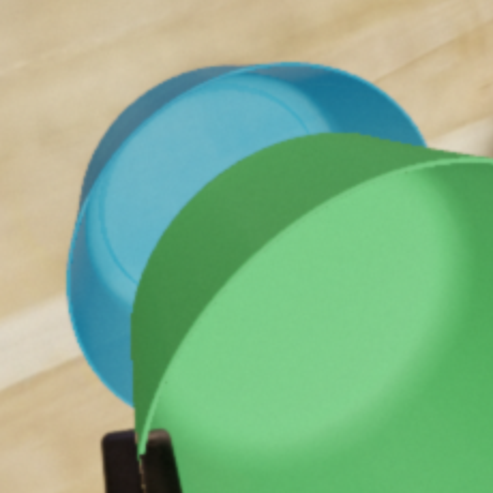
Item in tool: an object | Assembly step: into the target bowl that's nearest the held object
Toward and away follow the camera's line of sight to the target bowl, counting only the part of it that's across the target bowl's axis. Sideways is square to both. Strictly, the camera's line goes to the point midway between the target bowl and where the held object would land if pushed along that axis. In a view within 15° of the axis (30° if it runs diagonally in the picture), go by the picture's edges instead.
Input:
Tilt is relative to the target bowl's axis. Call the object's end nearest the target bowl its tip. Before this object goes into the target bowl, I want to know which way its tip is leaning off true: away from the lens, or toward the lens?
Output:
Toward the lens
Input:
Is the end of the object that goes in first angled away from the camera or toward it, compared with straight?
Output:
toward
